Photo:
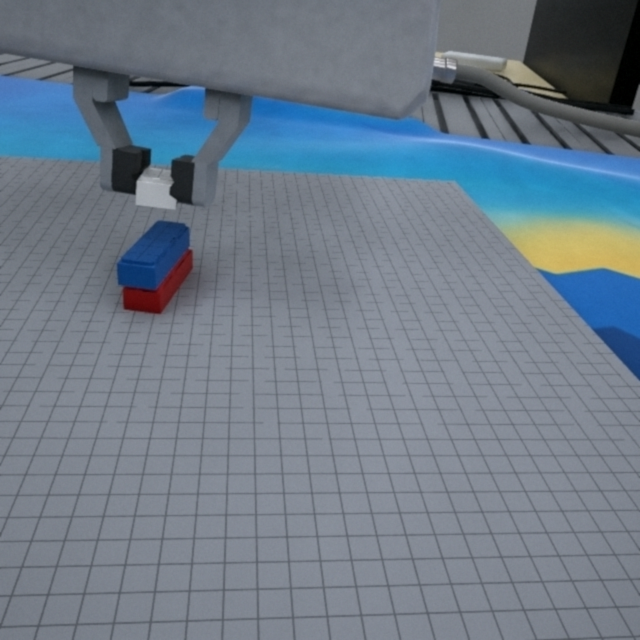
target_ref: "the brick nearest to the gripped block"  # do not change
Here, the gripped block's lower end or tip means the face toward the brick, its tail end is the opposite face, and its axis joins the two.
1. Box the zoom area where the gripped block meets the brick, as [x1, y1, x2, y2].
[70, 160, 220, 310]
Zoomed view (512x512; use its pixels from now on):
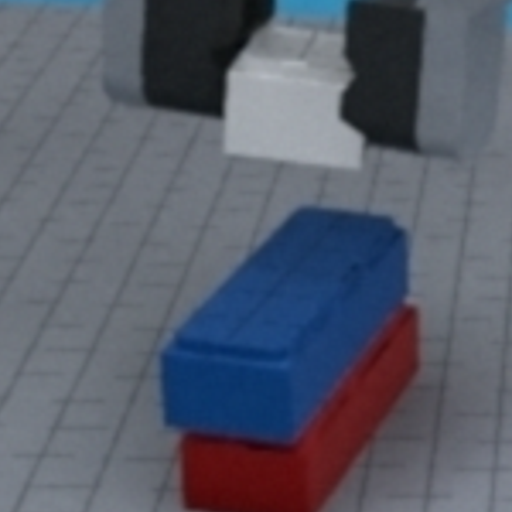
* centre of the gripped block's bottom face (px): (302, 140)
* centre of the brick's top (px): (291, 270)
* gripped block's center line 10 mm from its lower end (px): (307, 58)
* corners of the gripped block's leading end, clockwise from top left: (248, 112), (374, 128), (360, 170), (223, 153)
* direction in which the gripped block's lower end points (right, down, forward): [-0.15, 0.92, 0.36]
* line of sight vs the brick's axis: 68°
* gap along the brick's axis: 16.0 mm
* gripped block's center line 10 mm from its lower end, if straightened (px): (299, 60)
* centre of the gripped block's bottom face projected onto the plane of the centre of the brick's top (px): (306, 262)

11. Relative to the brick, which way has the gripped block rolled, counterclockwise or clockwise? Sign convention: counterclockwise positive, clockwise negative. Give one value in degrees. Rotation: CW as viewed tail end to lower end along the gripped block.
13

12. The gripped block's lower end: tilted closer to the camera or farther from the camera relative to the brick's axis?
closer

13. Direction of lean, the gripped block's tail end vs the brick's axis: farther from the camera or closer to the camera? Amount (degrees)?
farther, 6°

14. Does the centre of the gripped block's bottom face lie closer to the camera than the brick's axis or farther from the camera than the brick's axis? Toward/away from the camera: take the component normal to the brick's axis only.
farther

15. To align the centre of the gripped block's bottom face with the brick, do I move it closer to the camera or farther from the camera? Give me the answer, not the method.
closer

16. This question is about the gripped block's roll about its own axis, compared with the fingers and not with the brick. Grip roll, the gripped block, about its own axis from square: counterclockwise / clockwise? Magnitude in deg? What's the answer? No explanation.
counterclockwise, 14°

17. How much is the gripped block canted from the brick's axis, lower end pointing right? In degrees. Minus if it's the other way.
-5

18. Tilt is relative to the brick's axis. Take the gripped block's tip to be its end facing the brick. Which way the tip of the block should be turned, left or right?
It should be turned to the right.
